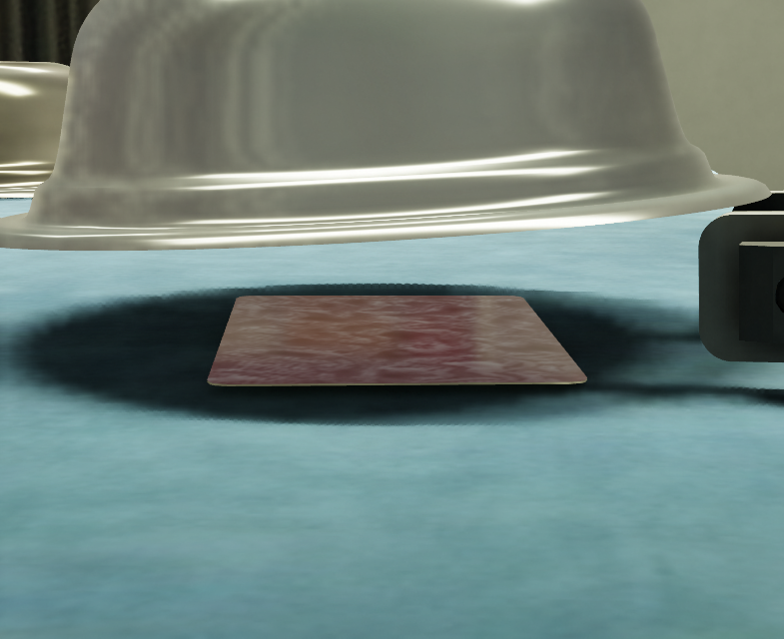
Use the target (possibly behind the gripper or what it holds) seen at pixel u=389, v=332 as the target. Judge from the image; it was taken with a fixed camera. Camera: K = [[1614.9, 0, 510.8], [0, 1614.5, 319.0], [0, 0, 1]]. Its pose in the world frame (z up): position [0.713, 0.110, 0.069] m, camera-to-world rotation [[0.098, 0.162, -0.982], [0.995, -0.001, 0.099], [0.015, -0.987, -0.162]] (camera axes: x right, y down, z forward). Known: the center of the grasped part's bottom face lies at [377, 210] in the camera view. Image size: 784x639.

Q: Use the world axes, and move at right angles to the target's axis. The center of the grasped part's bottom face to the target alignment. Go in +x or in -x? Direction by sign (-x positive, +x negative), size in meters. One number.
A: -0.0067
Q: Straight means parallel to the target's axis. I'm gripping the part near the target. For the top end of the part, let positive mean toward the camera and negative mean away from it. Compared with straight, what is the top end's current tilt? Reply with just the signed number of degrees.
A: -2
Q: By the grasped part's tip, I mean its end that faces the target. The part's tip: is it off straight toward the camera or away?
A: Toward, by 2°.
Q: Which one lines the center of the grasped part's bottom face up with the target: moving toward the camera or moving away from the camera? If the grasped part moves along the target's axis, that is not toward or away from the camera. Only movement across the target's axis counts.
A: Toward
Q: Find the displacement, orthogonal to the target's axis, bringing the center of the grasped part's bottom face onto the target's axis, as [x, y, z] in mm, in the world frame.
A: [6.7, 2.0, 0.0]
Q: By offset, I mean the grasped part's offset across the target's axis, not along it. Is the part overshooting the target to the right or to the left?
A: left
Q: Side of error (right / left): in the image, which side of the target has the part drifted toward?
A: Left
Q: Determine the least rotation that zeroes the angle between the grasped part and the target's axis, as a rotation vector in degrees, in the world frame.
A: [-4, 2, 0]
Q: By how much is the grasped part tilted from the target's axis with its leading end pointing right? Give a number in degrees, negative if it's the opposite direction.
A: 4
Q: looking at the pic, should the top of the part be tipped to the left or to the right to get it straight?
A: right
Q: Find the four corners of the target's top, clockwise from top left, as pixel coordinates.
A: [235, 295], [523, 295], [593, 381], [202, 384]
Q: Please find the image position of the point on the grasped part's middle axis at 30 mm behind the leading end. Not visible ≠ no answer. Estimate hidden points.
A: [366, 36]
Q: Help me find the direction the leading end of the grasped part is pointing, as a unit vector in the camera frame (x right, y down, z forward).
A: [0.05, 0.99, 0.13]
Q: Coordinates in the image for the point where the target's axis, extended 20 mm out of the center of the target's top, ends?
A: [389, 217]
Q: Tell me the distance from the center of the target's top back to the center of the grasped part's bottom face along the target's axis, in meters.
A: 0.0206 m
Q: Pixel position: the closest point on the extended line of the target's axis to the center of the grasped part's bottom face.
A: [389, 214]
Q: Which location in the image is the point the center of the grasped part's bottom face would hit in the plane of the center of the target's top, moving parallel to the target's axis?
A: [377, 326]
